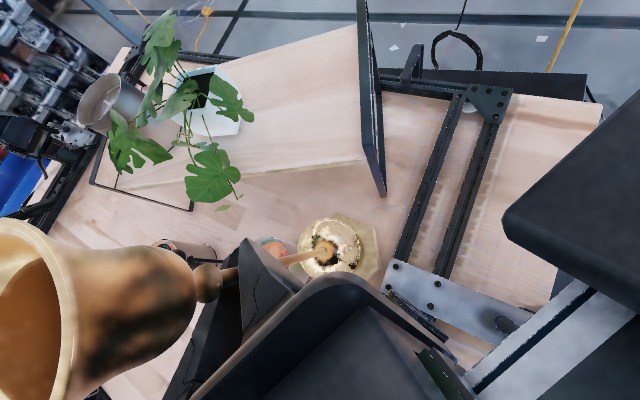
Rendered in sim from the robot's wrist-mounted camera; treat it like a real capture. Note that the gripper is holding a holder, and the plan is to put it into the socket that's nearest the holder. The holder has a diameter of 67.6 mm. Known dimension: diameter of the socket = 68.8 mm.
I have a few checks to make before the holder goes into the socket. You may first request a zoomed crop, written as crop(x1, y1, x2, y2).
crop(120, 60, 460, 400)
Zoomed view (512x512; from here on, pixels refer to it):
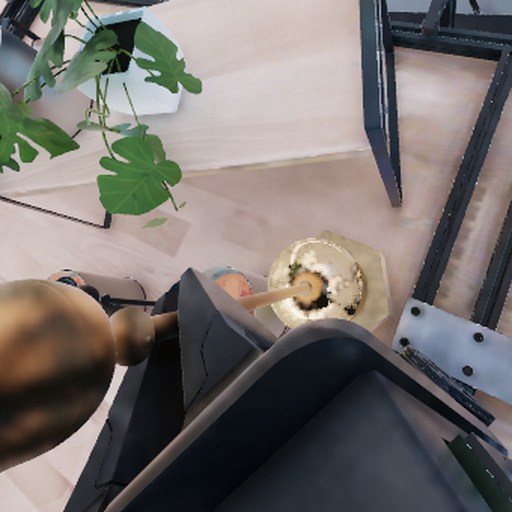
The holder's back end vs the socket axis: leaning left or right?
right
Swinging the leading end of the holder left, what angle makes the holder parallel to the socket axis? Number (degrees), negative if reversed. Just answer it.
-5.3
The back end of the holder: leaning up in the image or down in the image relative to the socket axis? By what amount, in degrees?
down, 8.2°
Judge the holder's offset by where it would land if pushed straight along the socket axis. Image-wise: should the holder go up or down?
Up
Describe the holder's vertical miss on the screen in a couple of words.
Too far down
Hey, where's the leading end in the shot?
(314, 285)
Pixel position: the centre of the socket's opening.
(331, 287)
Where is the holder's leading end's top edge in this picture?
(312, 238)
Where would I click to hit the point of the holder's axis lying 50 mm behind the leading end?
(298, 290)
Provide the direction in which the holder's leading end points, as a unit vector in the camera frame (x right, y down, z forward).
[0.22, 0.15, 0.96]
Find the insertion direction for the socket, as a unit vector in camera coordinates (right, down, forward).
[0.31, 0.28, 0.91]
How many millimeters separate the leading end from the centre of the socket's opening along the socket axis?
Can't tell exactly from nearly end-on: roughly 80 to 117 mm. A side view would help.
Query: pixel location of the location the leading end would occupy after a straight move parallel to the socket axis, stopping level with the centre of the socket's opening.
(340, 294)
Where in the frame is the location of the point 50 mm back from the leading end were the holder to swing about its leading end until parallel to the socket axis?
(290, 277)
